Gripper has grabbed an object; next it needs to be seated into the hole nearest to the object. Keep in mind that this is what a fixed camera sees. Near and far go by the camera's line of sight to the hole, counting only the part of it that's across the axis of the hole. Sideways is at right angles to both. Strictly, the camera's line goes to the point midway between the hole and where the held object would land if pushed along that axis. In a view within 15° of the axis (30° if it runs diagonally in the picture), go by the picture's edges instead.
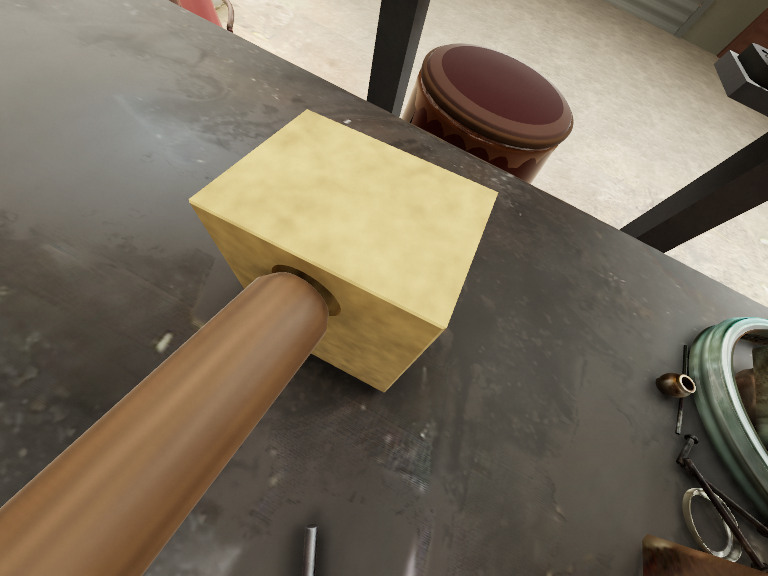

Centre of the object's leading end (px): [302, 296]
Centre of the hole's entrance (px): [306, 292]
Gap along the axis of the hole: 3.3 mm
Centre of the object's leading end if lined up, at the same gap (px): [299, 301]
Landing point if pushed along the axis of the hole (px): [309, 286]
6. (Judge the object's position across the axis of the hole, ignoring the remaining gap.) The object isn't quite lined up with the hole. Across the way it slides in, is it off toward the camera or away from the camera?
toward
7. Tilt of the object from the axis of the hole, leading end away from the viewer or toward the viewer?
Away
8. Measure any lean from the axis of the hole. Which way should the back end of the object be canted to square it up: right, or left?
It should be canted right.
